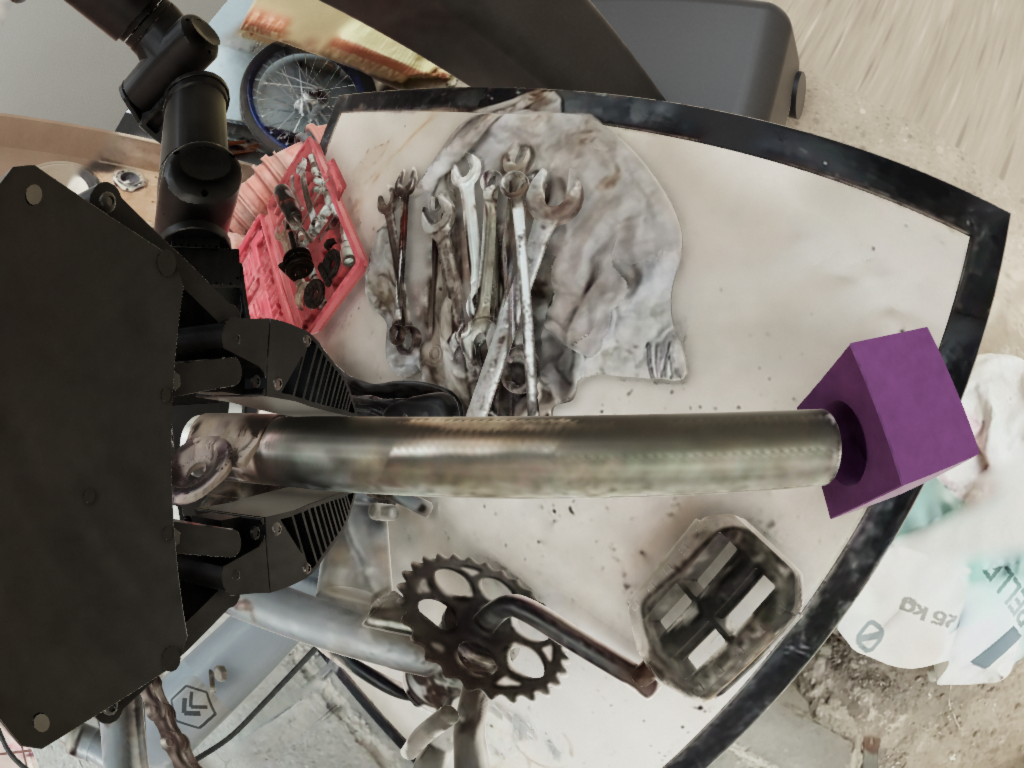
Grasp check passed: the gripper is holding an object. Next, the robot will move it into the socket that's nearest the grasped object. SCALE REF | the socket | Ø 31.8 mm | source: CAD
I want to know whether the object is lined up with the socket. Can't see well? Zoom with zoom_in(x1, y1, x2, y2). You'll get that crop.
zoom_in(500, 180, 920, 600)
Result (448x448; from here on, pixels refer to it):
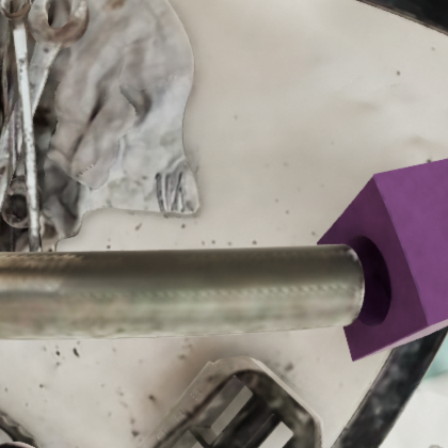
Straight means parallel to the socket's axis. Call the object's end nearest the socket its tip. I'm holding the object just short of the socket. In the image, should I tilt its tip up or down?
Up
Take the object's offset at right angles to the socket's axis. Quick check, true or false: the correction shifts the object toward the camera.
True
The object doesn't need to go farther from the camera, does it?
No, it doesn't.
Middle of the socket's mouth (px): (364, 281)
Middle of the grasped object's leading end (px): (344, 285)
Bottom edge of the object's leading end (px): (347, 326)
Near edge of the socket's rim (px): (389, 274)
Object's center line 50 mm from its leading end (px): (208, 292)
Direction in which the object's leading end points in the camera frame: [0.99, -0.02, -0.12]
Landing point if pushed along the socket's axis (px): (362, 279)
